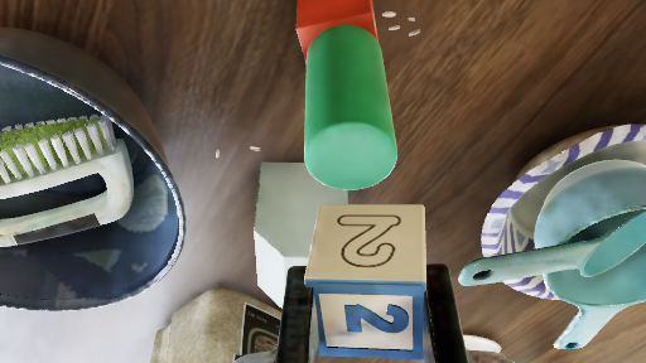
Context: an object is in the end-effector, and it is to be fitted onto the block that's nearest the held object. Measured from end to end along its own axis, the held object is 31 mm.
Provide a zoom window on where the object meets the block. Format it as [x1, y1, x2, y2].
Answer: [180, 33, 510, 363]
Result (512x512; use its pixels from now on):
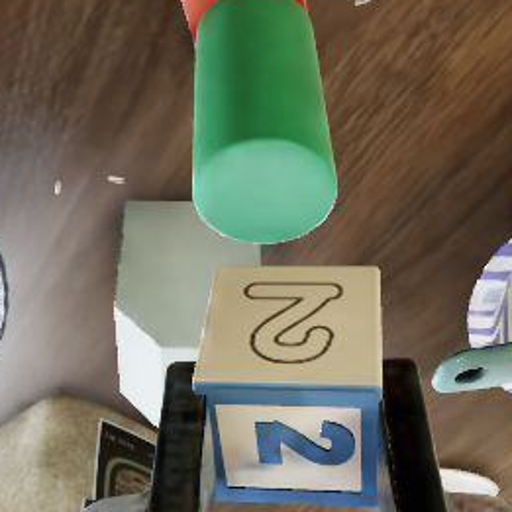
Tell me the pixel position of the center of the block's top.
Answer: (265, 196)
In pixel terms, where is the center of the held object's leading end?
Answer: (300, 323)
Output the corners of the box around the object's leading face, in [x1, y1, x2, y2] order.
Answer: [214, 263, 379, 379]
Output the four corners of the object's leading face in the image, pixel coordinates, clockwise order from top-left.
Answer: (214, 263), (379, 263), (379, 379), (230, 376)
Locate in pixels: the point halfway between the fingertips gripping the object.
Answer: (290, 393)
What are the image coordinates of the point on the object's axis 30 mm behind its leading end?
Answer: (290, 445)
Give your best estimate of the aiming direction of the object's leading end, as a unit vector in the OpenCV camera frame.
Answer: [0.12, -0.61, 0.78]
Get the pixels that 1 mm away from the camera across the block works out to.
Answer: 3.7
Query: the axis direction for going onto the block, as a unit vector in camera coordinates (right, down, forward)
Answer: [-0.01, -0.70, 0.72]
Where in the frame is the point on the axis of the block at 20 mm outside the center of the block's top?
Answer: (269, 269)
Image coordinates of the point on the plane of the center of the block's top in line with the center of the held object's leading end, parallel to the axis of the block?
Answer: (293, 252)
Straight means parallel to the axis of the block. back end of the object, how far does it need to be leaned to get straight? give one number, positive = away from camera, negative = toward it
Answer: +7°
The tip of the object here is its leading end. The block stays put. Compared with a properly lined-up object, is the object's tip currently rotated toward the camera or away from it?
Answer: The tip is rotated 7° away from the camera.
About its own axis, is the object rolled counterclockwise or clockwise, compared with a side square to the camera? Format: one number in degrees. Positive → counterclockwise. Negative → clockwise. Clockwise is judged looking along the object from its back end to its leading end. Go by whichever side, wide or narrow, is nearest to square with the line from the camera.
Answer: 6
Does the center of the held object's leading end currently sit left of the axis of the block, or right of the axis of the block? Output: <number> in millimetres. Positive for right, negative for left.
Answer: 5
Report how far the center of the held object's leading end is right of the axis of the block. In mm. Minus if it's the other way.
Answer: 5
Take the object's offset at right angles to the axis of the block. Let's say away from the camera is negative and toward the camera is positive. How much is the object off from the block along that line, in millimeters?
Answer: -17 mm
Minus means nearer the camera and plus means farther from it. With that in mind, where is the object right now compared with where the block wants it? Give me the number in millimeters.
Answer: +17 mm
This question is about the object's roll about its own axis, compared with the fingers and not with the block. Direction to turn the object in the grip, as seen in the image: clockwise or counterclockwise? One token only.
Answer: clockwise
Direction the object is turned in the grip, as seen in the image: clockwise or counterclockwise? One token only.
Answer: counterclockwise
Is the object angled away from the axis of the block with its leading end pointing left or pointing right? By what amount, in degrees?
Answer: Right, 7°
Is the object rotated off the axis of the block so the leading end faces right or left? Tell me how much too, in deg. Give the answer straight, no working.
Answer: Right, 7°
